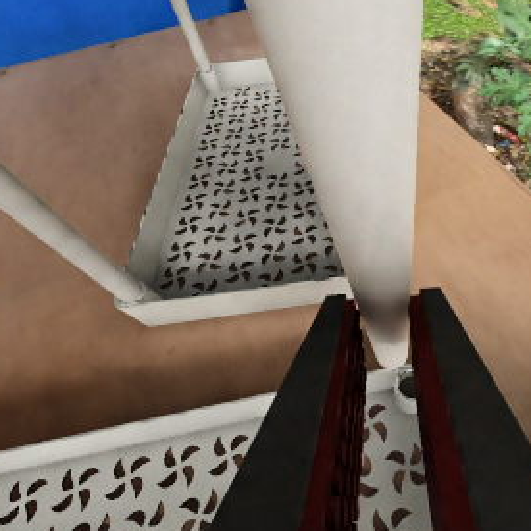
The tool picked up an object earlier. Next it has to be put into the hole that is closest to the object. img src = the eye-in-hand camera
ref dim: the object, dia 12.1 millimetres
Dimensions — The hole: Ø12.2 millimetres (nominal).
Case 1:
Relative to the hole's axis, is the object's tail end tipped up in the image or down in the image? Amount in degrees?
8 deg down
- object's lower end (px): [391, 352]
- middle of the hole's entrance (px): [411, 384]
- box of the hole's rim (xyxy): [398, 370, 424, 398]
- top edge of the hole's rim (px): [410, 370]
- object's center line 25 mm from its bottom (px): [389, 337]
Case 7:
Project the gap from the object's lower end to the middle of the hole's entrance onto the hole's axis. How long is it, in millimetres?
Unclear when looking along the axis: roughly 39 to 59 mm. A look from the side would help.
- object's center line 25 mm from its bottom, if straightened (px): [390, 326]
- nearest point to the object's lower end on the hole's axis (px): [414, 354]
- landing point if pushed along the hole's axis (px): [393, 383]
